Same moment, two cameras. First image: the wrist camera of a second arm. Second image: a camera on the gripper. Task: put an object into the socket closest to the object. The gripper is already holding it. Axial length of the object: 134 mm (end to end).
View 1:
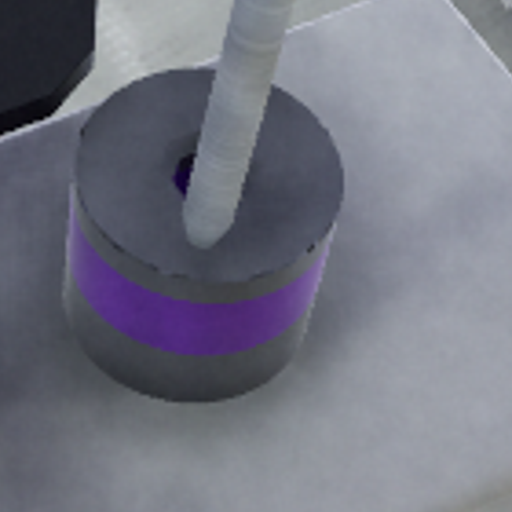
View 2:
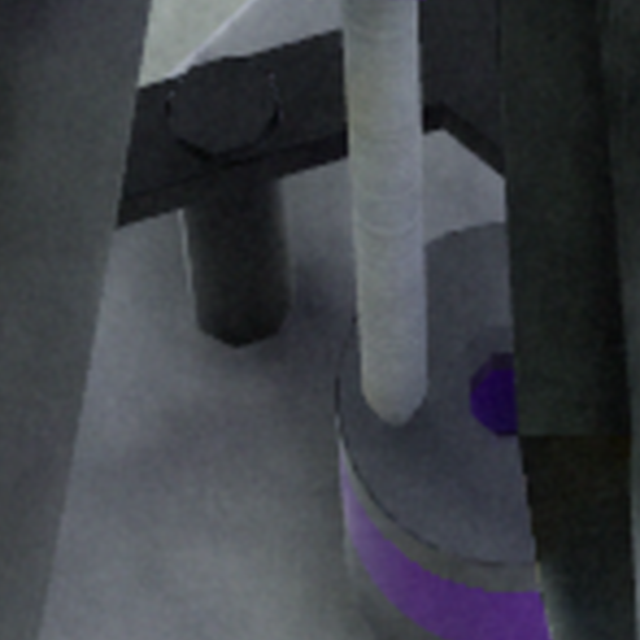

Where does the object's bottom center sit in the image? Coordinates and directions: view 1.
(201, 238)
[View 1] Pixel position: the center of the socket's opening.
(208, 169)
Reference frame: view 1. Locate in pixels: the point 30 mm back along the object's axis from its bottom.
(253, 41)
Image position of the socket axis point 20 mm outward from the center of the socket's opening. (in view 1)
(231, 39)
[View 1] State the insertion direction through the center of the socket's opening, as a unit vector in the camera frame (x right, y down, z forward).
[-0.02, 0.55, 0.83]
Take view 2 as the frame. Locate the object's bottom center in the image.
(395, 409)
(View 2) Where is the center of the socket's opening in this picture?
(513, 384)
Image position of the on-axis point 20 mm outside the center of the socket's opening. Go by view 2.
(514, 245)
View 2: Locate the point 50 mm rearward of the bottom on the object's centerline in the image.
(381, 59)
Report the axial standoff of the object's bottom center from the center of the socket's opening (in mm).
0.9 mm
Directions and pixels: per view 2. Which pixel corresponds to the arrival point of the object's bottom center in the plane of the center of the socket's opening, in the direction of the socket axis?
(396, 414)
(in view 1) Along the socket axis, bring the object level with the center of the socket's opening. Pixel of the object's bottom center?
(200, 243)
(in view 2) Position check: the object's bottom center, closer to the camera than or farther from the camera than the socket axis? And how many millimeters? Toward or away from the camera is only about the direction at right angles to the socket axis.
Closer, 2.1 mm
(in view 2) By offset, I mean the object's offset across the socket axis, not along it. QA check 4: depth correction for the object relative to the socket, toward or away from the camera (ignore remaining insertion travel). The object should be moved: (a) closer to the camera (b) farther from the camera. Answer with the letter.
b
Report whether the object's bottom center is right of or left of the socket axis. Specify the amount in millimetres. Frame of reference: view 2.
Left, 9.3 mm
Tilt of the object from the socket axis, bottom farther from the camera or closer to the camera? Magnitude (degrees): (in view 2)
Farther, 3°
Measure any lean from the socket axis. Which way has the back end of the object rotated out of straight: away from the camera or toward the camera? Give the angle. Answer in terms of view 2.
Toward the camera, 3°
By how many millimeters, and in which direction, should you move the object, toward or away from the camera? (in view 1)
9.5 mm away from the camera
